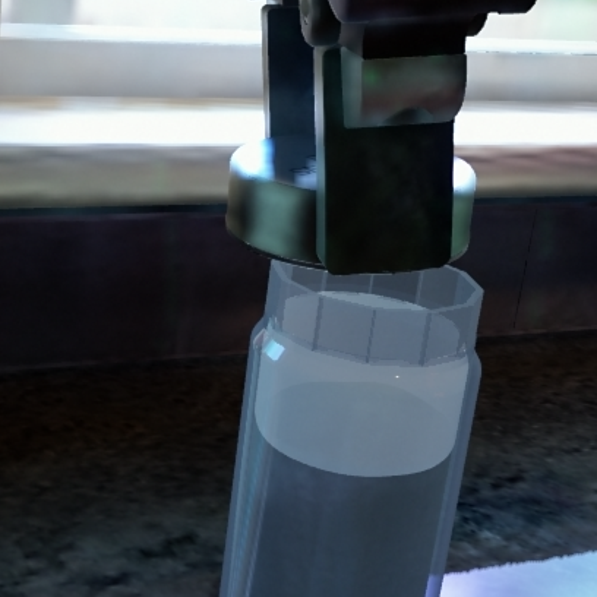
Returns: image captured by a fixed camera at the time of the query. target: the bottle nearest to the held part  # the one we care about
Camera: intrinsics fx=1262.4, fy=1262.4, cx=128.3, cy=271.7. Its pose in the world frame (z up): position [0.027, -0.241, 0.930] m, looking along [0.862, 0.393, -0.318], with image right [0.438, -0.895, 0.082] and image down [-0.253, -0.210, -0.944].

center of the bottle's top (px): (376, 275)
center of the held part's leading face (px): (345, 233)
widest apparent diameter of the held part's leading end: 243 px
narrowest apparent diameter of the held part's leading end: 75 px
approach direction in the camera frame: [-0.08, 0.94, 0.32]
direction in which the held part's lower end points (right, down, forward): [-0.03, 0.94, 0.35]
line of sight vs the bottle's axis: 73 degrees
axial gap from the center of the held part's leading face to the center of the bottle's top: 5.9 mm
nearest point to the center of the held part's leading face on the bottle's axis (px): (380, 245)
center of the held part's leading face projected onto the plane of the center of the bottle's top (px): (341, 263)

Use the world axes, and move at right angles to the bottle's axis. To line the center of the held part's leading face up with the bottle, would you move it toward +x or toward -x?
-x

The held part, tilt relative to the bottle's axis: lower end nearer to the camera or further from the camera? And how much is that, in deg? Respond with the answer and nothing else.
further, 2 degrees

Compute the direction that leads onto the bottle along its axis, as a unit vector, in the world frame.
[0.00, 0.00, -1.00]

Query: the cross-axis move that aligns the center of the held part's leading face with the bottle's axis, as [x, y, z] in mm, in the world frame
[-2.7, -7.5, 0.0]

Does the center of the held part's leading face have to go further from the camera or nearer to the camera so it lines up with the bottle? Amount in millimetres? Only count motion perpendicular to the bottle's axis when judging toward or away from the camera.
nearer, 4.4 mm

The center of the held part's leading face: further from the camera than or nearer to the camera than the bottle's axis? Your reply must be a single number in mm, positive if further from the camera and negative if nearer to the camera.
4.4

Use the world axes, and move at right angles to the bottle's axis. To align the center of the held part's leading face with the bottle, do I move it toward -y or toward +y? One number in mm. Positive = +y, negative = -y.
-7.5

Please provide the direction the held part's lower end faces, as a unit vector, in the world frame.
[0.05, -0.03, -1.00]
